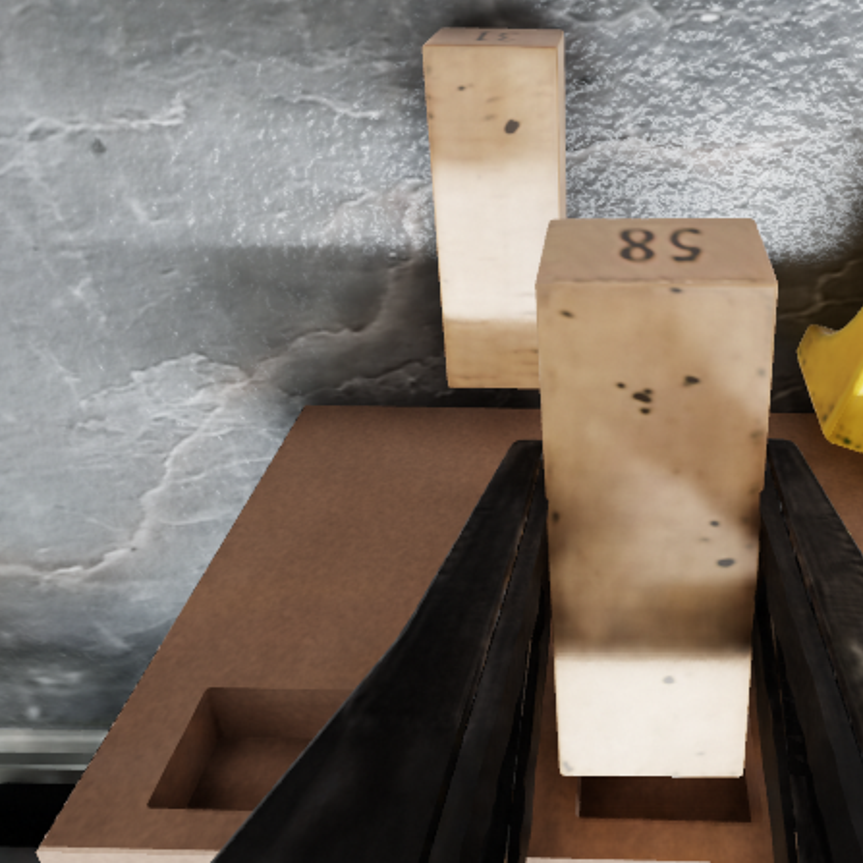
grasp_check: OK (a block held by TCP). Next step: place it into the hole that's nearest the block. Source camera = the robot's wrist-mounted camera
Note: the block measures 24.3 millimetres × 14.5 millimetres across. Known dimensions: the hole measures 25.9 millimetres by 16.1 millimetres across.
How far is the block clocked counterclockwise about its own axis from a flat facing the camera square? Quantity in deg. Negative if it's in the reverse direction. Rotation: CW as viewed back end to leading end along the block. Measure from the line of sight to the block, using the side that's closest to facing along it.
2
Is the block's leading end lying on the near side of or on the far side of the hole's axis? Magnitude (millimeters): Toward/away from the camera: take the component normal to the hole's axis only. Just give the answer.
near side, 2 mm
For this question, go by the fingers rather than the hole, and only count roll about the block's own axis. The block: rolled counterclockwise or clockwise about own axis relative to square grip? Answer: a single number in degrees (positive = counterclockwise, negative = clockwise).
1
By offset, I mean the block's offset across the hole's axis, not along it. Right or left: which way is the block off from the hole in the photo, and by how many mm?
Left, 3 mm
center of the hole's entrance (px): [666, 754]
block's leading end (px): [649, 719]
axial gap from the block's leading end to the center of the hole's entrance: 10 mm
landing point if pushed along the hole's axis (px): [648, 765]
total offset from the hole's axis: 3 mm
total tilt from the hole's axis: 1°
